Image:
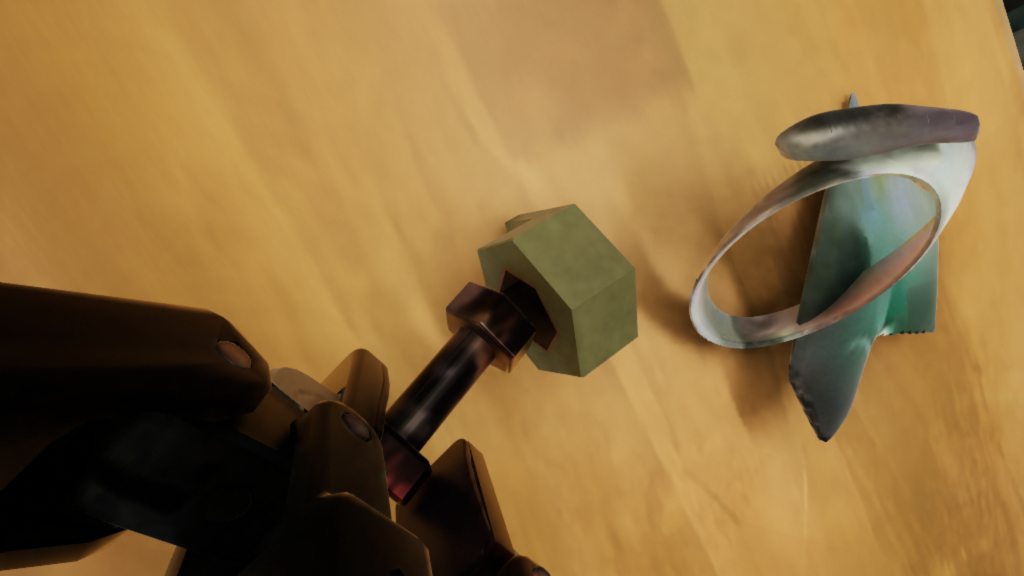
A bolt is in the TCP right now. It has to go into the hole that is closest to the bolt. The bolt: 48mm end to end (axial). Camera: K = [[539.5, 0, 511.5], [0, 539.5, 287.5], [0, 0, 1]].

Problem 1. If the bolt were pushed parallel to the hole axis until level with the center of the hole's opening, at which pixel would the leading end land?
(525, 297)
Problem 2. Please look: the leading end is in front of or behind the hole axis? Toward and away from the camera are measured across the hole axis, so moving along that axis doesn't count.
In front
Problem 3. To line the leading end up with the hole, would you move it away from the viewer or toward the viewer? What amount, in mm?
Away, 3.8 mm
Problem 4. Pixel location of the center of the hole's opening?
(526, 311)
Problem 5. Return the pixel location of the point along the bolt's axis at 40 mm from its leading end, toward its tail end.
(391, 444)
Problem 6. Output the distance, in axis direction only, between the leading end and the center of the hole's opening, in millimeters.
7.0 mm
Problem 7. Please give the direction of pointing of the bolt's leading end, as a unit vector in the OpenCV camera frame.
[0.60, -0.70, 0.40]
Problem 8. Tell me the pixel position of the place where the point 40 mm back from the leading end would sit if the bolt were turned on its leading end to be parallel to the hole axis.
(357, 403)
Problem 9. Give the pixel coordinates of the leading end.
(503, 311)
